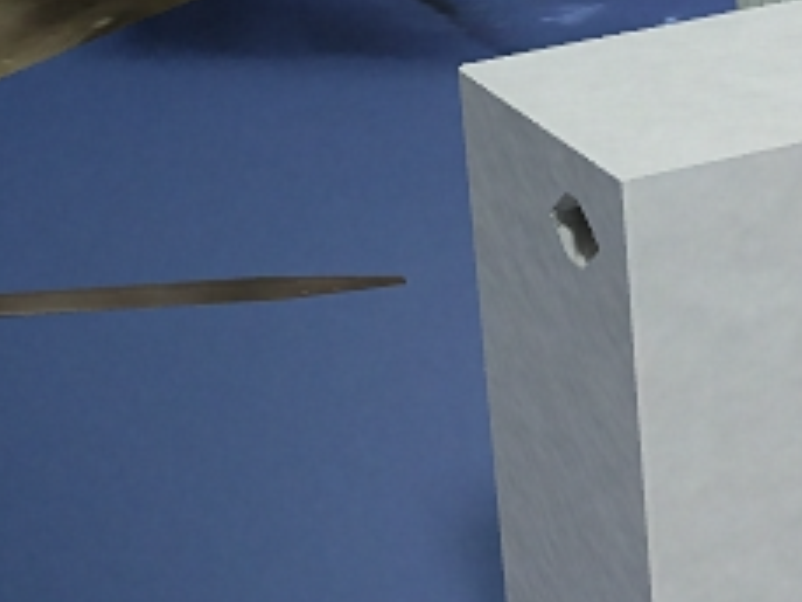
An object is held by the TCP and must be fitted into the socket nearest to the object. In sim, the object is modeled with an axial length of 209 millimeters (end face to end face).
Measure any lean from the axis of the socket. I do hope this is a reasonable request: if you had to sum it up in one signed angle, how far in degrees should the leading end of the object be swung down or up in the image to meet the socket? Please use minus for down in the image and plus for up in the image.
+9°
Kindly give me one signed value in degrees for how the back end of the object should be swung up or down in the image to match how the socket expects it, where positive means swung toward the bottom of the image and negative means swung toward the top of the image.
+9°
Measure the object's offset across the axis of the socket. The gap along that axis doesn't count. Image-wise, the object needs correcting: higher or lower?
Higher
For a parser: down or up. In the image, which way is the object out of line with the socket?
down
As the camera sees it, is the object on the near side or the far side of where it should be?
the near side
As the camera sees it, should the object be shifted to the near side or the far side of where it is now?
the far side
